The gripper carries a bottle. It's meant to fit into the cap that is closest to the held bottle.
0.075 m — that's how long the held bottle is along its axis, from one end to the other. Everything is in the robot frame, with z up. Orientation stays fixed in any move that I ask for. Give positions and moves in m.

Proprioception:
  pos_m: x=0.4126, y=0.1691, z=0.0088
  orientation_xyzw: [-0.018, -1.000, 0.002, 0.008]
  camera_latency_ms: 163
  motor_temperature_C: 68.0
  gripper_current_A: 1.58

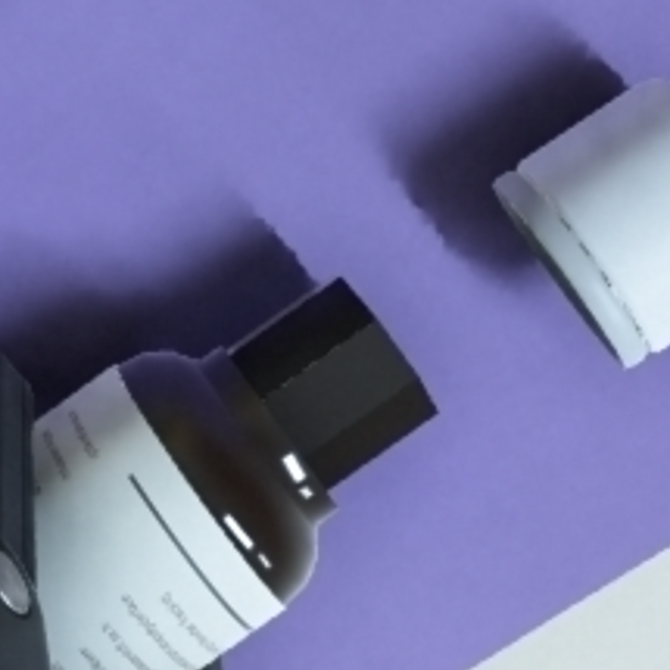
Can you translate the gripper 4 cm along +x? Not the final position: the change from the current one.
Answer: x=0.0400, y=0.0000, z=0.0000
